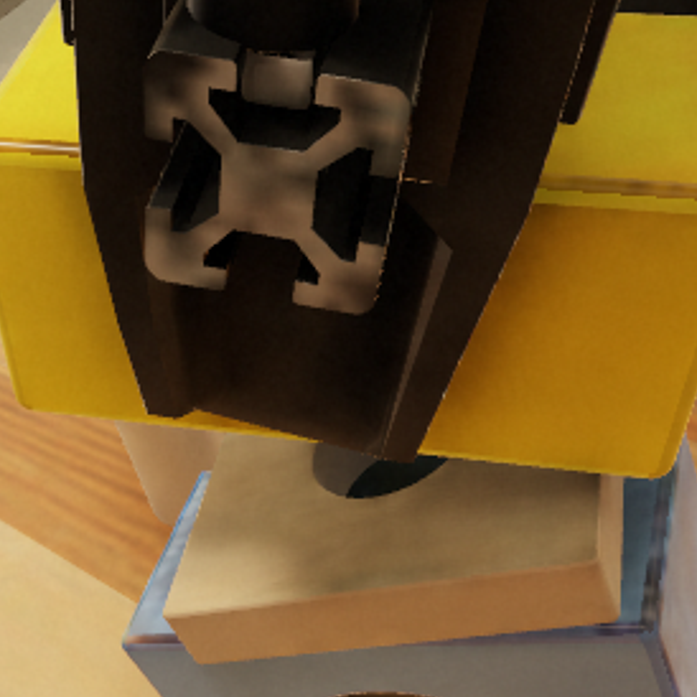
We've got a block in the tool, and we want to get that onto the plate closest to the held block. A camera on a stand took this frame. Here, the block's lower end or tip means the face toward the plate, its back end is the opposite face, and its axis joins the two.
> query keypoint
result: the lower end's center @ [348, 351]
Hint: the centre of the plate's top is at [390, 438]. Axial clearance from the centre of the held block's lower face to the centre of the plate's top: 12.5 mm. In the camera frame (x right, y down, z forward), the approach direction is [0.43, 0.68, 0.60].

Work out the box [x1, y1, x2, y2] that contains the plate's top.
[155, 267, 612, 619]
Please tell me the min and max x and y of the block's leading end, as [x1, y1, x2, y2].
[14, 244, 669, 488]
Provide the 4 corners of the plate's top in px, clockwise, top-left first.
[248, 357], [612, 267], [604, 560], [155, 619]
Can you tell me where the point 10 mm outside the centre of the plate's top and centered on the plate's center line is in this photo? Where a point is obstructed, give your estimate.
[356, 366]
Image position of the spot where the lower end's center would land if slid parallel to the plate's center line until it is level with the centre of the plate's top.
[392, 442]
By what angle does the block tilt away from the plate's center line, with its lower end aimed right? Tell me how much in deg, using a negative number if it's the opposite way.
-21
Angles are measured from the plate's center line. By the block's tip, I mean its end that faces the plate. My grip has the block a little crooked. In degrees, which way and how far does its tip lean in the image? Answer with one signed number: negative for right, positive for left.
21°
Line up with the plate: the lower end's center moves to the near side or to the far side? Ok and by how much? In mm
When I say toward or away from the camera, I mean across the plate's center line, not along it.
Far side, 1 mm
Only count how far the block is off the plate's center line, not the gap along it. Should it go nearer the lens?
No
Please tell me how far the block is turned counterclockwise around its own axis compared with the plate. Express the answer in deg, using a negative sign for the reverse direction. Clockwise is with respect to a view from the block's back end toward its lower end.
1
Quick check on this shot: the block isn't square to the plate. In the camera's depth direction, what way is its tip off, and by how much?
Away from the camera, 12°
